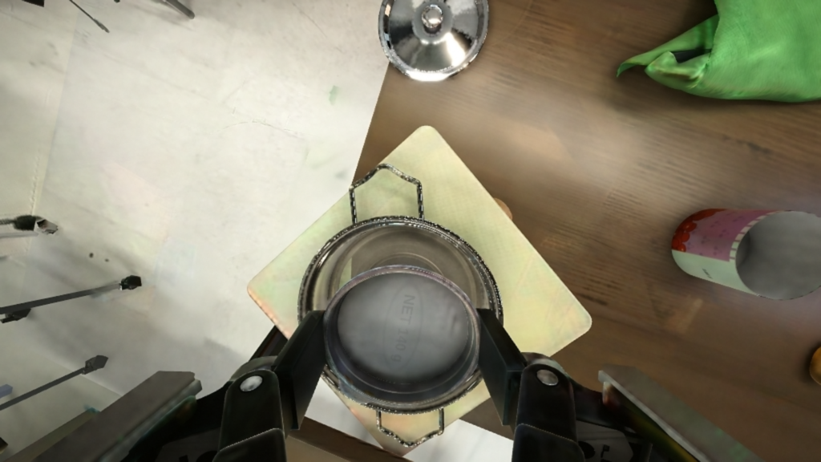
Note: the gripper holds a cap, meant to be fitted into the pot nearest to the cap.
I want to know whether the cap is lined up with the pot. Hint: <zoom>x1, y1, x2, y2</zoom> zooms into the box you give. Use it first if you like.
<zoom>190, 62, 590, 462</zoom>
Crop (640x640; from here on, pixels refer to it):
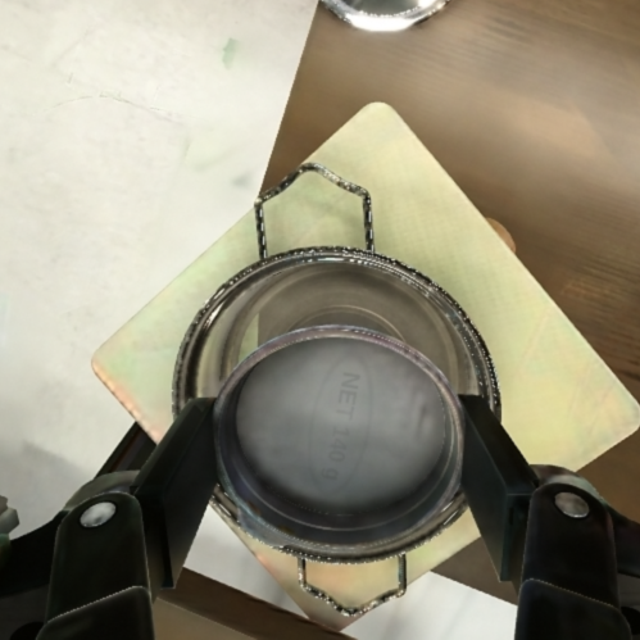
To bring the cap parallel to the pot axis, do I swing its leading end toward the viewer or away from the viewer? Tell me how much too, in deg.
away, 7°
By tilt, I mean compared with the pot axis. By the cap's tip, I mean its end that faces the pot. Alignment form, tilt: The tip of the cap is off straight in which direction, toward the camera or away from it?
The tip is off straight by 7° toward the camera.
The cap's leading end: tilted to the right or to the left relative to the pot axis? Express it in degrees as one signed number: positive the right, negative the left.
-6
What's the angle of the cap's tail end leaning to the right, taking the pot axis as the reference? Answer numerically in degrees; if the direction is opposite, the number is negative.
6
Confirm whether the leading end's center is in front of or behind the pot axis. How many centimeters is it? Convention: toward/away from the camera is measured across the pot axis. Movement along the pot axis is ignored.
in front, 0.14 cm
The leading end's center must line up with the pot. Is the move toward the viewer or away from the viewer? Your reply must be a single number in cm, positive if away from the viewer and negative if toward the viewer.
0.14
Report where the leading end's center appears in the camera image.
[339, 427]
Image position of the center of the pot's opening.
[329, 411]
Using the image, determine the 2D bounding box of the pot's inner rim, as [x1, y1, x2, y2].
[177, 252, 494, 559]
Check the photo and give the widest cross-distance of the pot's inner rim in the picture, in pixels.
321 px
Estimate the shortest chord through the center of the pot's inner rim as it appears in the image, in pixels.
301 px
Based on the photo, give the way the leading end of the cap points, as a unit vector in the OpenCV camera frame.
[0.04, -0.25, 0.97]
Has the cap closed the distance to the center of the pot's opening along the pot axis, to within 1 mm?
no
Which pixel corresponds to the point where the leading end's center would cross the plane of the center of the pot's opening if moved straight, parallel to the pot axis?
[344, 411]
